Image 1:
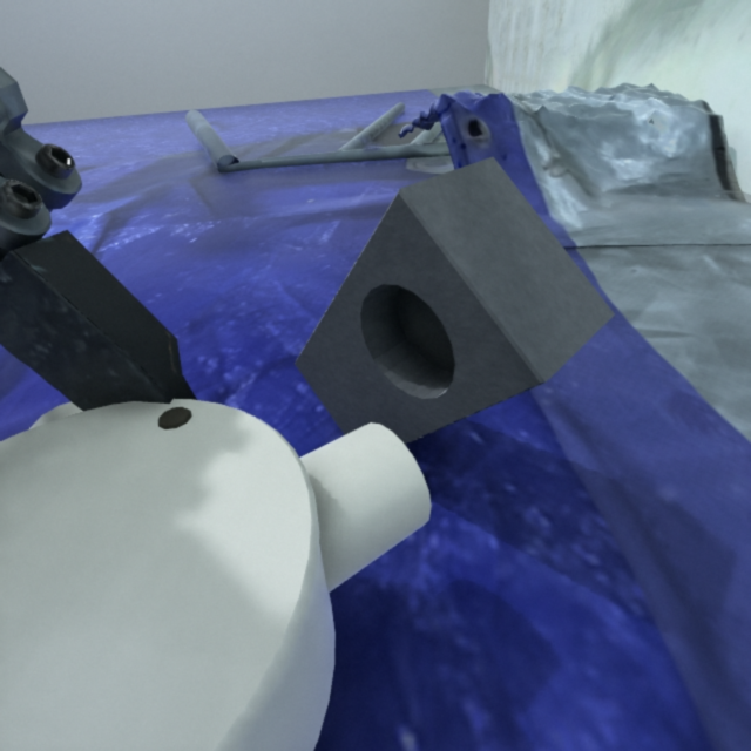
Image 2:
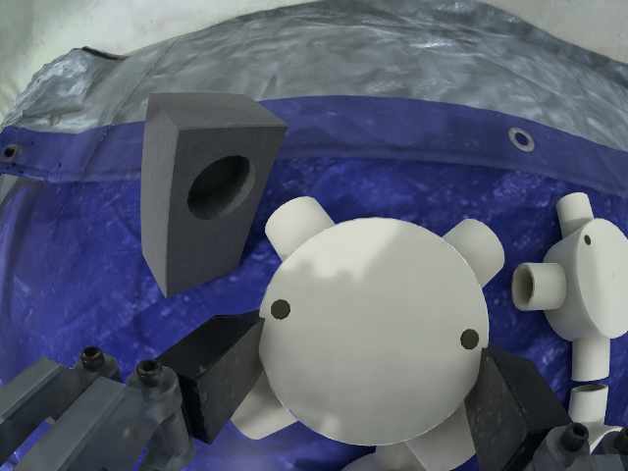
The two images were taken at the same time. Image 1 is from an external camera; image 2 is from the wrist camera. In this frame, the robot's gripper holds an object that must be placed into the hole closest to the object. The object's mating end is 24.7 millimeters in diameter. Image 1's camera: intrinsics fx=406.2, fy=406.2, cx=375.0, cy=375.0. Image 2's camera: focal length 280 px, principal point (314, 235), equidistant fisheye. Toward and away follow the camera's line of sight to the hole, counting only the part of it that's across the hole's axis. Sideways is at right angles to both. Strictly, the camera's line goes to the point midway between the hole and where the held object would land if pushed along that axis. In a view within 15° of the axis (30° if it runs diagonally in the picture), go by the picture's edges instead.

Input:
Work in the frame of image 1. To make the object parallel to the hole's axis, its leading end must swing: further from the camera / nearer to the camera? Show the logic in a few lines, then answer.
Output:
If it were straight, the object would be seen about 64° from end-on
It's seen about 67° from end-on
Its tail end leans 67 - 64 = 3° further from the camera, so its leading end points nearer to the camera
Answer: Further
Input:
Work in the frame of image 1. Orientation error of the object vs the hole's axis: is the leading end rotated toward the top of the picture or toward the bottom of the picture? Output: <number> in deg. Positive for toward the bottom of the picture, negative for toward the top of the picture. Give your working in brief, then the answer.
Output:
Leading end at (395, 472)
50 mm back along its center line: (155, 614)
If it were straight, that would be at (177, 662)
The difference has a component of 49.6 px toward the top of the picture
At about 6.31 px/mm, that's 49.6 / 6.31 = 7.9 mm
Its tail end leans asin(7.9 / 50) = 9° that way, so its leading end points toward the bottom of the picture
Answer: 9
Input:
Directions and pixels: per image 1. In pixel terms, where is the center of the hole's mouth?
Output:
(403, 344)
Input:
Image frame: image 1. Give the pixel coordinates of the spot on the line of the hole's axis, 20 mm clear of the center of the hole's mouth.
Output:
(340, 385)
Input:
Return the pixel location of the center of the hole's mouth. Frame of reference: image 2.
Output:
(223, 189)
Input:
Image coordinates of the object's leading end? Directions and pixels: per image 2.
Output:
(291, 218)
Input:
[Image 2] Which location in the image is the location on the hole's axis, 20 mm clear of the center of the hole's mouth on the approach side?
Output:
(252, 223)
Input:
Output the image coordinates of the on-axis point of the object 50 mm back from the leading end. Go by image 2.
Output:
(364, 322)
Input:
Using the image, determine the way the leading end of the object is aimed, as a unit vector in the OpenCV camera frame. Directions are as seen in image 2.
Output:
[-0.53, -0.74, 0.42]
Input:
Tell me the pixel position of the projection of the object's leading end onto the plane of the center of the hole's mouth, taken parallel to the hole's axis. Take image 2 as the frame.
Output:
(264, 190)
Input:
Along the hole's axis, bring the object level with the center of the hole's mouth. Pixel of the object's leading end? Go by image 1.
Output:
(447, 426)
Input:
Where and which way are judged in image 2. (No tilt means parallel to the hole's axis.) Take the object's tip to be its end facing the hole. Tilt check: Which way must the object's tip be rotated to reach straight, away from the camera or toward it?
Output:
The tip must be rotated 4° toward the camera.
